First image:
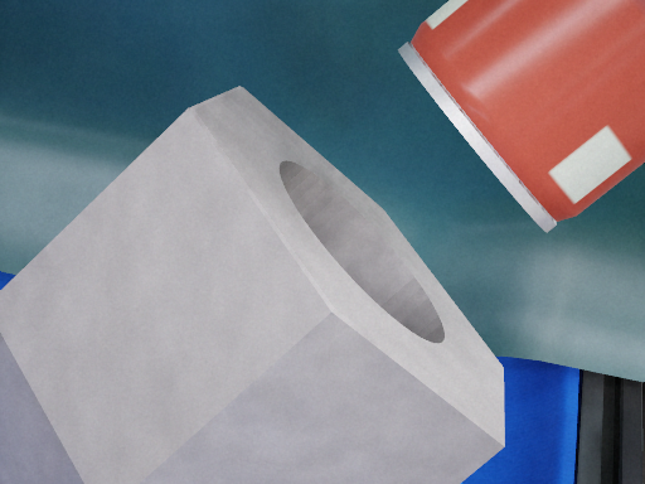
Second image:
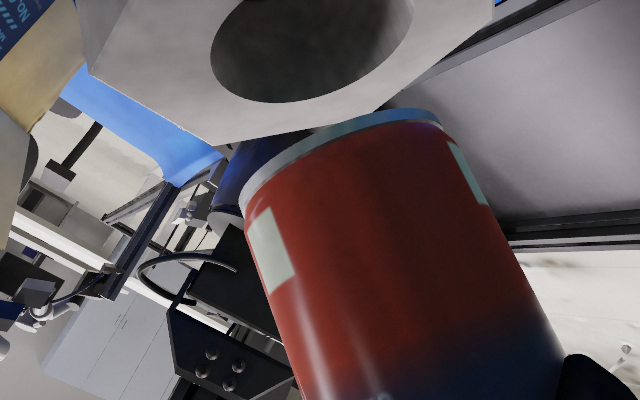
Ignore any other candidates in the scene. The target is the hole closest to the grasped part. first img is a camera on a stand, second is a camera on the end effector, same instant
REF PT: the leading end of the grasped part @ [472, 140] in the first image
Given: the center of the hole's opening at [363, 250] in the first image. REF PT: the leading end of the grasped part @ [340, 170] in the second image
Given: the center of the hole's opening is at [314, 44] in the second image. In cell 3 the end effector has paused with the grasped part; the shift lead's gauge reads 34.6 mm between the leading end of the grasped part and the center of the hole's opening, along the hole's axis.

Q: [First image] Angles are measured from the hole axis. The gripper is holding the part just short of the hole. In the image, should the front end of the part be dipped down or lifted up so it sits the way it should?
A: down

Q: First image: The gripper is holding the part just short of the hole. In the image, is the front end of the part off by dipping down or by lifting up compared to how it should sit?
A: up

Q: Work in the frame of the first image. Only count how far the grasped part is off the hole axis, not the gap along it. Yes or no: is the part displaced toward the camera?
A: Yes

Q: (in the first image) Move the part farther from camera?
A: Yes

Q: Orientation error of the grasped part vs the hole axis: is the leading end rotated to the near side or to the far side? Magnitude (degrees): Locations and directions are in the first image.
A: Near side, 3.5°
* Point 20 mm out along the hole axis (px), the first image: [429, 190]
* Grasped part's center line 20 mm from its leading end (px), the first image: [546, 80]
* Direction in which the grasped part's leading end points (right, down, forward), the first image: [-0.76, 0.62, 0.17]
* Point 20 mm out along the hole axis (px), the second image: [337, 111]
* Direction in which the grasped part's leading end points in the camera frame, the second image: [-0.36, -0.88, 0.30]
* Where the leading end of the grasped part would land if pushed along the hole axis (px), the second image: [300, 51]
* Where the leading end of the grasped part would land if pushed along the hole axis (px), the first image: [355, 246]
